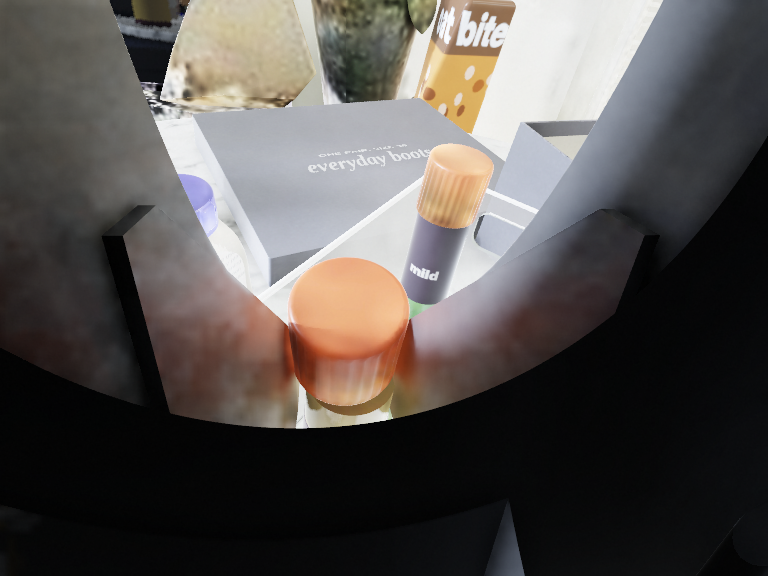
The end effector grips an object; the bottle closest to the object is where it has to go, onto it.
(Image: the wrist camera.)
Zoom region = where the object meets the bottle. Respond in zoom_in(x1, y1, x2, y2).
zoom_in(190, 240, 420, 470)
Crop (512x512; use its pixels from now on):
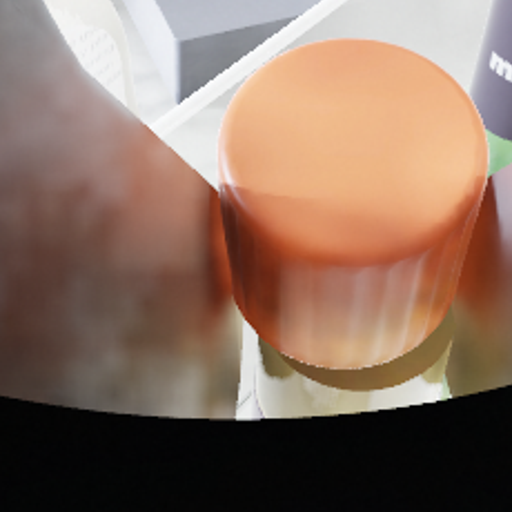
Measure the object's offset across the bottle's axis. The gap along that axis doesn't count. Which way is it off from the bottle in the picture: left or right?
Left
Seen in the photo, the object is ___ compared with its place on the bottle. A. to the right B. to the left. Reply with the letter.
B
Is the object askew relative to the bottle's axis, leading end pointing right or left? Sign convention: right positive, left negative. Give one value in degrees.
0.5
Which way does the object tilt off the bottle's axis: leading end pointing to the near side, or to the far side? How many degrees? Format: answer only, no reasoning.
far side, 10.0 degrees
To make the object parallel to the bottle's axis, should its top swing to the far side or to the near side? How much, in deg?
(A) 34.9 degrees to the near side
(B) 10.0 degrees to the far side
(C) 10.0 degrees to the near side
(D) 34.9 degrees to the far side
B
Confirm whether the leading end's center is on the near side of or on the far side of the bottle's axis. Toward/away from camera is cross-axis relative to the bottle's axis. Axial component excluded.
far side
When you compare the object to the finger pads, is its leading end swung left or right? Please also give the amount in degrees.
left, 0.9 degrees
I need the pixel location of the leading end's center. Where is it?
(345, 258)
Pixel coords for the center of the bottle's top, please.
(359, 301)
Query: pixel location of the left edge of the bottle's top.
(259, 289)
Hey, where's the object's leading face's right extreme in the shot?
(460, 271)
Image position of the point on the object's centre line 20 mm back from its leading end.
(355, 148)
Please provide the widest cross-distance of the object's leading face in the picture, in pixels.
232 px
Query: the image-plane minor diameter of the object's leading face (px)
208 px
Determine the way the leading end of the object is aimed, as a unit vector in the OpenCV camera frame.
[-0.11, 0.59, 0.80]
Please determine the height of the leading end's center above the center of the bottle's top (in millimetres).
4 mm
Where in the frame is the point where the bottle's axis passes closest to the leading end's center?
(362, 279)
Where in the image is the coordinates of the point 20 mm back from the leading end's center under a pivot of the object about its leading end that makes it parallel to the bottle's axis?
(361, 118)
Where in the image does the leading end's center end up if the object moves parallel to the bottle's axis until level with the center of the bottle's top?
(342, 280)
